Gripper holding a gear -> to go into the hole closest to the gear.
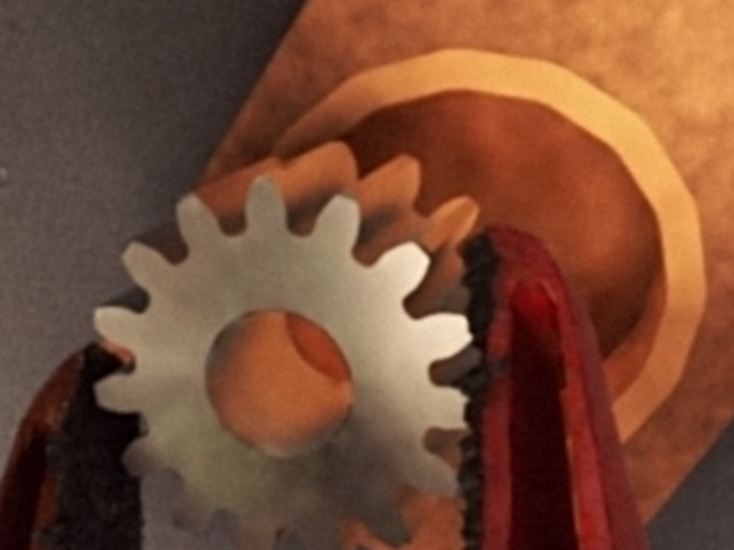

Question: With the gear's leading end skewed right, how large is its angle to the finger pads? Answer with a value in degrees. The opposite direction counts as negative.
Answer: 0
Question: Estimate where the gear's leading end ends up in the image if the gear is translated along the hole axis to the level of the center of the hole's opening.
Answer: [354, 305]
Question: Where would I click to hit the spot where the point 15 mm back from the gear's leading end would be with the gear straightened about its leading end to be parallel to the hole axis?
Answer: [326, 370]
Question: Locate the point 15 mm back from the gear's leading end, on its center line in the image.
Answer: [309, 355]
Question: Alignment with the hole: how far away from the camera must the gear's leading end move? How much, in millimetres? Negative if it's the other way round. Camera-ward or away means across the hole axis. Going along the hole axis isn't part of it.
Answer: -7
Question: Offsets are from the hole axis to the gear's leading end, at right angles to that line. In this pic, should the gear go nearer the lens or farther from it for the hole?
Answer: Nearer
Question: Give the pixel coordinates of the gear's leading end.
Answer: [347, 319]
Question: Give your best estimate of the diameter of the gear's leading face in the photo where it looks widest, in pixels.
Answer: 355
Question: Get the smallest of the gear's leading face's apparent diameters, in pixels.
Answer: 328
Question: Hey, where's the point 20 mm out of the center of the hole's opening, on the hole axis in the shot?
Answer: [454, 349]
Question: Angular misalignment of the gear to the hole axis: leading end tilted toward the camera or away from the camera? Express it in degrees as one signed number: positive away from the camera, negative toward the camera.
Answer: 4
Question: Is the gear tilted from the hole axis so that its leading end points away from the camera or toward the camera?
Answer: Away
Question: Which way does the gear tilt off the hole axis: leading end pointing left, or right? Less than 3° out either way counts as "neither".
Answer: Right
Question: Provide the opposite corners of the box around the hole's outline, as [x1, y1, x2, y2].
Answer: [275, 91, 665, 460]
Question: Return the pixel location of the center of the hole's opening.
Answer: [468, 284]
